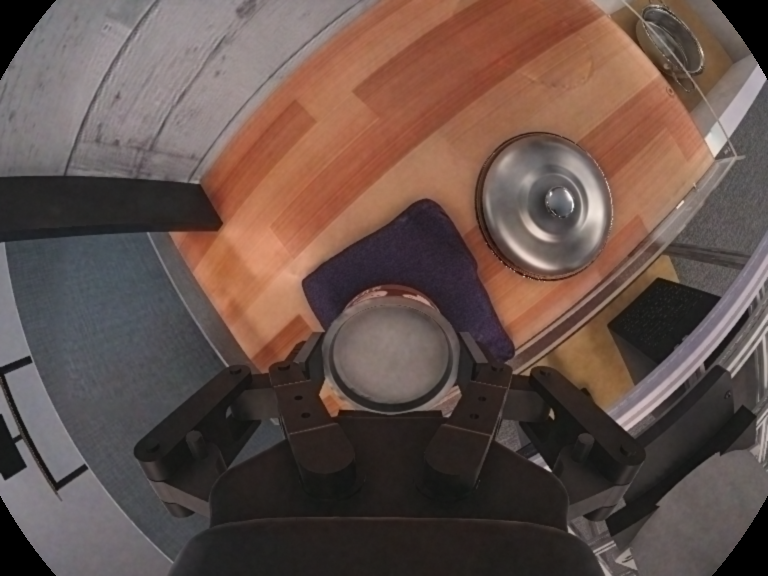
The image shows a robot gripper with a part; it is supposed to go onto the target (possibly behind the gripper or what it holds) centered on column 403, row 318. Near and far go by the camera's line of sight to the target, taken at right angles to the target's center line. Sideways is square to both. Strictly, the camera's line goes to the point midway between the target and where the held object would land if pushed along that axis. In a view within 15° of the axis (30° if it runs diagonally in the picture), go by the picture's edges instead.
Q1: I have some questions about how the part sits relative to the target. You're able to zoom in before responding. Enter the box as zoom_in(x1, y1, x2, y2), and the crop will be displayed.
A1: zoom_in(270, 100, 690, 520)
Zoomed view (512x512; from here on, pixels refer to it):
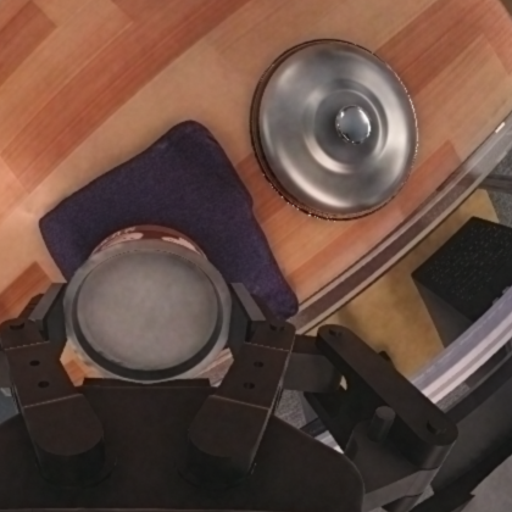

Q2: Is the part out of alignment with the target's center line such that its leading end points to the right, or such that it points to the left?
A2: Left

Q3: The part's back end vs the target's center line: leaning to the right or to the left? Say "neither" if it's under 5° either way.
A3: Right
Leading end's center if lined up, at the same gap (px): x=159, y=272
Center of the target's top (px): x=162, y=266

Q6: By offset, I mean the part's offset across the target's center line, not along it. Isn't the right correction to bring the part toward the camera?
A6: Yes

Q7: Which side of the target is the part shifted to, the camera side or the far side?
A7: The far side, 10 mm.
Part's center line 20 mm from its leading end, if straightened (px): x=138, y=305
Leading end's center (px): x=147, y=288
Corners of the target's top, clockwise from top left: x=28, y=213, x=203, y=111, x=303, y=318, x=127, y=386
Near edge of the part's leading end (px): x=179, y=232
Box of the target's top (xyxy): [28, 111, 303, 386]
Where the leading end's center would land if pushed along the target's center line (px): x=151, y=281
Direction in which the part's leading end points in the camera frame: [0.03, -0.27, 0.96]
